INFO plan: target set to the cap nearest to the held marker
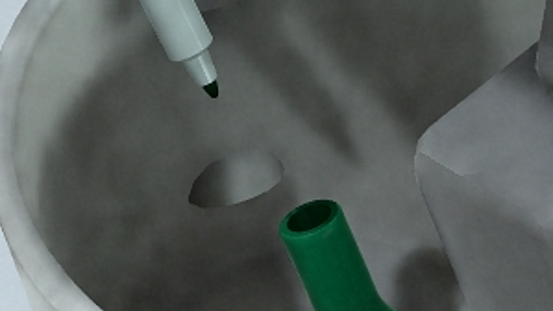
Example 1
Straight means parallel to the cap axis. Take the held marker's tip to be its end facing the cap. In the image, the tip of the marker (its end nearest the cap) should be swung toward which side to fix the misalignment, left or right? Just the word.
left

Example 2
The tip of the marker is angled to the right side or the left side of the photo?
It is angled to the right side.

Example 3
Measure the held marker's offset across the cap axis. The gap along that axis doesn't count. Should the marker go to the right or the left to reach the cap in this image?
The right

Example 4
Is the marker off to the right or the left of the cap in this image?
The left

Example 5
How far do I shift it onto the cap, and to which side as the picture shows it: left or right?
5.4 mm to the right

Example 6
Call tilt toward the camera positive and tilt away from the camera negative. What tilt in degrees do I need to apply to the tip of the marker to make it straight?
-8°

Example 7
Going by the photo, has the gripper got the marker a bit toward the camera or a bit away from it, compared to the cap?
A bit toward the camera, 4.1 mm.
